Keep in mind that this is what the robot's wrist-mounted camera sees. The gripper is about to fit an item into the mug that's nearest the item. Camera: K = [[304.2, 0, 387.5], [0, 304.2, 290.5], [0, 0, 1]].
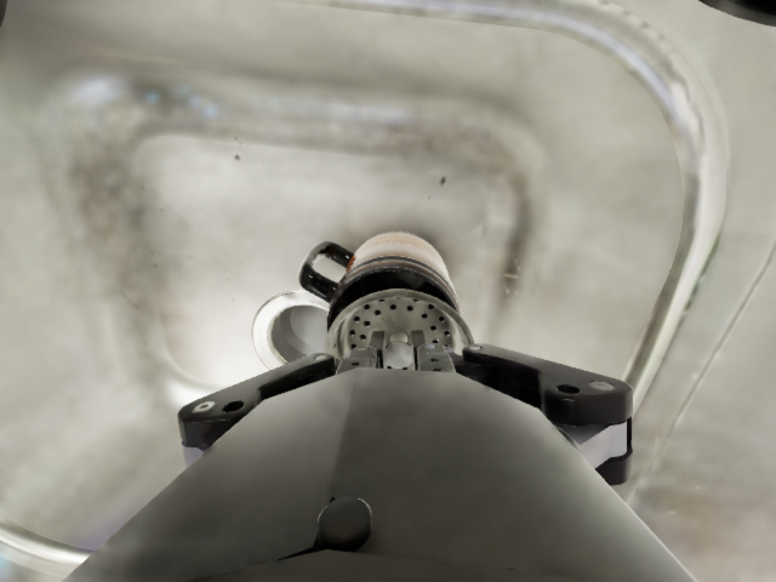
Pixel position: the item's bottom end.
(399, 339)

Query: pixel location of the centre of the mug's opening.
(393, 333)

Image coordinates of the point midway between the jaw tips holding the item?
(398, 347)

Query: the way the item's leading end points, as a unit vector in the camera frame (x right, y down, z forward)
[0.05, -0.40, 0.92]

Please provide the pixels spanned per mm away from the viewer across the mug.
1.4

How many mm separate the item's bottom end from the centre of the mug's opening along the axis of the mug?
7 mm

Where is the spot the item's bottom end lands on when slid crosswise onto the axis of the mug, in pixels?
(393, 338)

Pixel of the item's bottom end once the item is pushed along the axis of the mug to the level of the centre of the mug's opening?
(399, 333)

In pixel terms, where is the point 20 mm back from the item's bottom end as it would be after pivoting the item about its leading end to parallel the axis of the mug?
(398, 357)

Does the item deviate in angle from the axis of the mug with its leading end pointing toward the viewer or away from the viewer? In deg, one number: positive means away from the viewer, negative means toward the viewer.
-2

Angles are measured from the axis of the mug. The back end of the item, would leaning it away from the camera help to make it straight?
No

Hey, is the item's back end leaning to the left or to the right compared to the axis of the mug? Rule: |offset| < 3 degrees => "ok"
ok

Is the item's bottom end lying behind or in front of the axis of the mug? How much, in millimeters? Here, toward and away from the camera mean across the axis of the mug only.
0 mm
